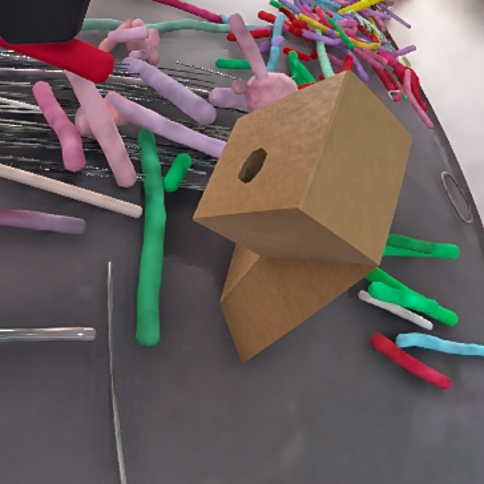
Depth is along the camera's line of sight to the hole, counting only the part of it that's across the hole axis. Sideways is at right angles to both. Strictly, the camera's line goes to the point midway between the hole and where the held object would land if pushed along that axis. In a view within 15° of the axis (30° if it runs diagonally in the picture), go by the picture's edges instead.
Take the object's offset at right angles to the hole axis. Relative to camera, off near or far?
Far
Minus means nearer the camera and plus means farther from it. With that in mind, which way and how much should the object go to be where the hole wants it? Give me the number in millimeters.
-2 mm
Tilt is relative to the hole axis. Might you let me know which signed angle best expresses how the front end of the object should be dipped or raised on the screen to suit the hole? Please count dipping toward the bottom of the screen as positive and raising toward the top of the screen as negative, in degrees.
+4°
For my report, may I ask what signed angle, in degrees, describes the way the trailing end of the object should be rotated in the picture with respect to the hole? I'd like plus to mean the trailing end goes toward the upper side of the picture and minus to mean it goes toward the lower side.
+4°
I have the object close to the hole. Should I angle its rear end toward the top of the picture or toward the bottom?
Top
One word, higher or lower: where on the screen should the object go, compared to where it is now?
lower
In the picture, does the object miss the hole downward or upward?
It misses upward in the picture.
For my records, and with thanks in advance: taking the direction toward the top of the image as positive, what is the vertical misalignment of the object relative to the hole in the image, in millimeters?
+1 mm
